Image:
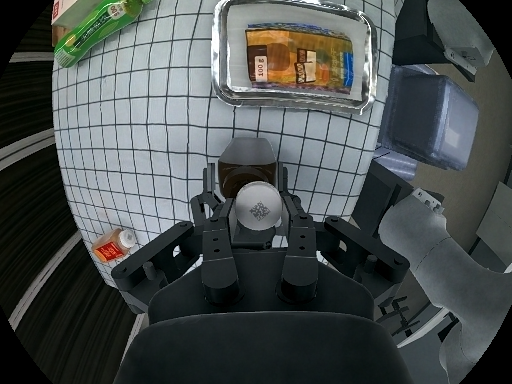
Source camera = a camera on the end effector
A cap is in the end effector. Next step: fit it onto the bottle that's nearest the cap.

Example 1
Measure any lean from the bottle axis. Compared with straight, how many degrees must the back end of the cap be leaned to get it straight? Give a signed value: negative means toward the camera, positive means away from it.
+12.3°

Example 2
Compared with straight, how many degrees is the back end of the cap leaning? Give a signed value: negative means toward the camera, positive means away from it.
-12.3°

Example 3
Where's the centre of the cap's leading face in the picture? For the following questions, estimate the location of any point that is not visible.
(258, 203)

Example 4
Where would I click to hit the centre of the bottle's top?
(246, 198)

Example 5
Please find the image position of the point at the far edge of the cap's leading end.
(258, 224)

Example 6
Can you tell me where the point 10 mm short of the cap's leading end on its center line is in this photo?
(258, 207)

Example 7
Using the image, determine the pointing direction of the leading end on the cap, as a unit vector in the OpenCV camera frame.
[0.01, -0.26, 0.97]

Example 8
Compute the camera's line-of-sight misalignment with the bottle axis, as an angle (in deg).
29.2 degrees

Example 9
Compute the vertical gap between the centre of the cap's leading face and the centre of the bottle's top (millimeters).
9.4 mm

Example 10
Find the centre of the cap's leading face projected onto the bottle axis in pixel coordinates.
(246, 204)
